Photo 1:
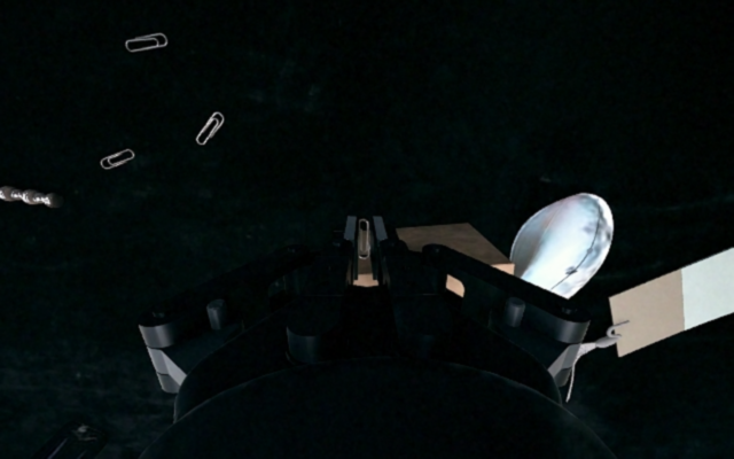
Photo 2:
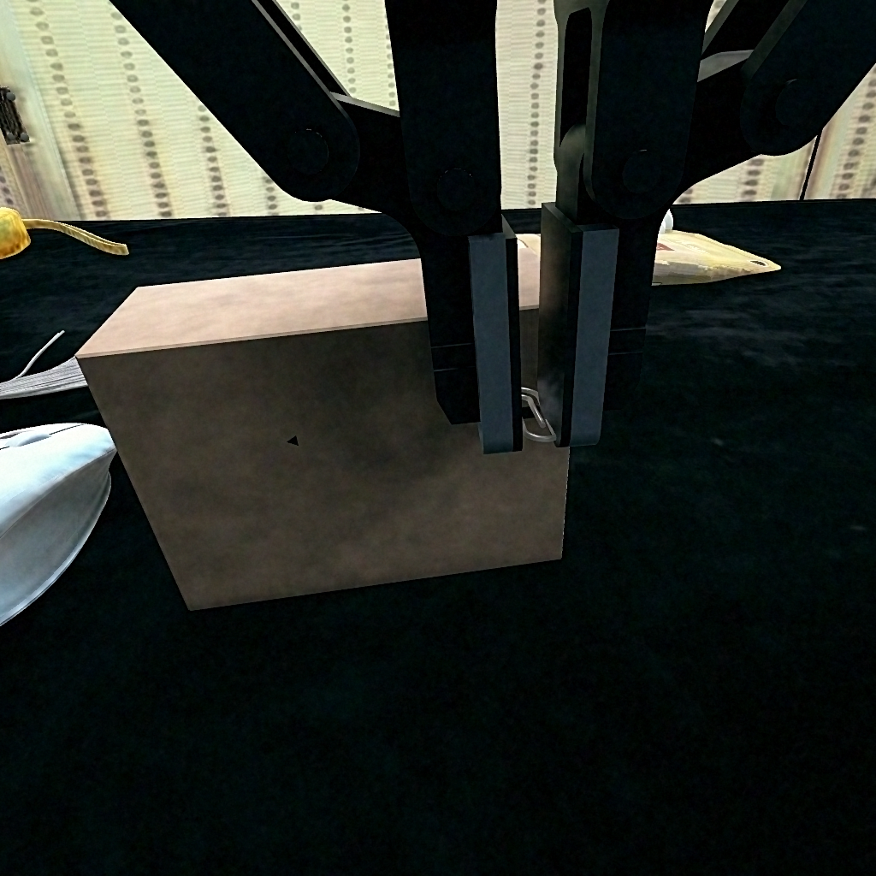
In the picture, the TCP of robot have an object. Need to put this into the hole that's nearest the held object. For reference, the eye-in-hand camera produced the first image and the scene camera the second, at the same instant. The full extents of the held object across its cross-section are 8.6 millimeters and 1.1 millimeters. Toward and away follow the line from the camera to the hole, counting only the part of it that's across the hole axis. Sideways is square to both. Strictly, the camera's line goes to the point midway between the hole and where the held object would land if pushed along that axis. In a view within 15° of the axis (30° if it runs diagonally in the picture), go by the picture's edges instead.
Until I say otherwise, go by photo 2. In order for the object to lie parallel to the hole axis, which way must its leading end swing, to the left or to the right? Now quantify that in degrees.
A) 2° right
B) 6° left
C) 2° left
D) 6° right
C
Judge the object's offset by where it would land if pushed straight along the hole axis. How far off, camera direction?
6.6 mm too close to the camera.
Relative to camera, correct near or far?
Far
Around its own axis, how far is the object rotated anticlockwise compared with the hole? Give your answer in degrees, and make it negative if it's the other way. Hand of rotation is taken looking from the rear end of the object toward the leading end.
-10
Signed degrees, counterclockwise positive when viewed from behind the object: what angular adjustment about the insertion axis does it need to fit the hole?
+10
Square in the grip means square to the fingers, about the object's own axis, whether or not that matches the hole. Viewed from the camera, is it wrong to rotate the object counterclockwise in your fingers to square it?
No
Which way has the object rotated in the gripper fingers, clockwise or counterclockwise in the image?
Clockwise
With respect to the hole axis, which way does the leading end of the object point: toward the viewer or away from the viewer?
away
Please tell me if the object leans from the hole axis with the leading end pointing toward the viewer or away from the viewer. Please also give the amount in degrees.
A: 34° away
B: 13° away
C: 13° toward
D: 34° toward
B
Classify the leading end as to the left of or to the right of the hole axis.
right
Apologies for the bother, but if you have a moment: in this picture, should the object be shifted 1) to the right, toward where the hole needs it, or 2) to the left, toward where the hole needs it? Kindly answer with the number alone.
2
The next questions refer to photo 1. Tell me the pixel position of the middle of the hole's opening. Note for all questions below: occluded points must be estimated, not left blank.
(364, 255)
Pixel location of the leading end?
(363, 258)
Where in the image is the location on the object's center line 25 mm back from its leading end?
(364, 225)
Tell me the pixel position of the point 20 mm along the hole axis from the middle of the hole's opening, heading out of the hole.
(361, 227)
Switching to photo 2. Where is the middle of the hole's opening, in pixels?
(514, 414)
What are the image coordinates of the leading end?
(518, 388)
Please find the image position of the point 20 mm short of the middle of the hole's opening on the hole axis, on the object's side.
(538, 465)
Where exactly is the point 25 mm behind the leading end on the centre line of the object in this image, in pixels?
(535, 430)
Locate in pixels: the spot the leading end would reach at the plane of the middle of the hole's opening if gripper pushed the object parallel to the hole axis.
(517, 385)
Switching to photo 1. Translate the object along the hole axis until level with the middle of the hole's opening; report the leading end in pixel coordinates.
(363, 260)
